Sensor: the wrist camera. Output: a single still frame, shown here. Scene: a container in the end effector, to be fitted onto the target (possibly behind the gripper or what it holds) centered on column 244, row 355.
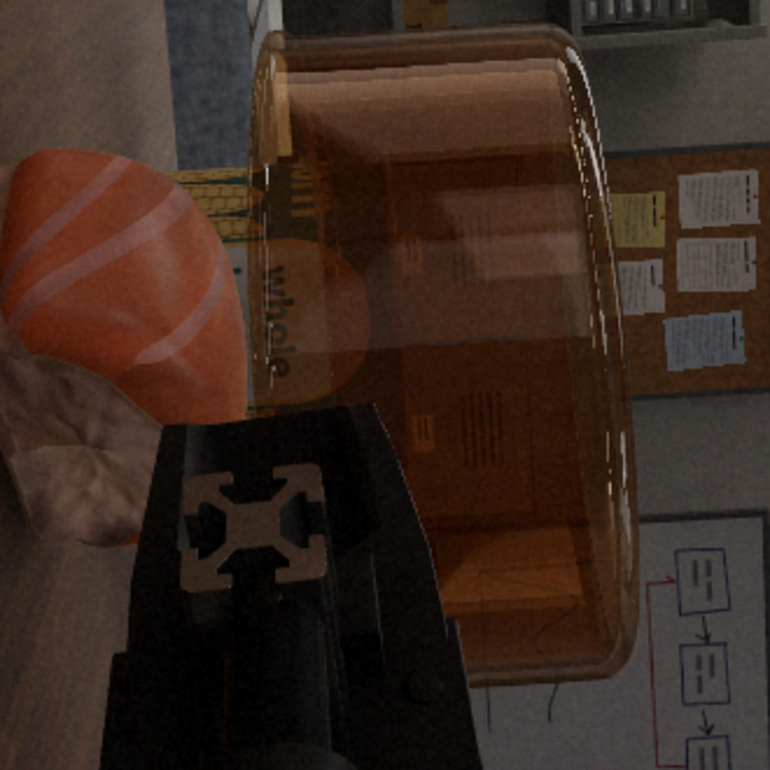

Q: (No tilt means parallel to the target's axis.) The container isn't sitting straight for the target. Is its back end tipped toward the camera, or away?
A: Toward

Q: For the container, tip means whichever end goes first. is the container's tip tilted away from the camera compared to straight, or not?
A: yes
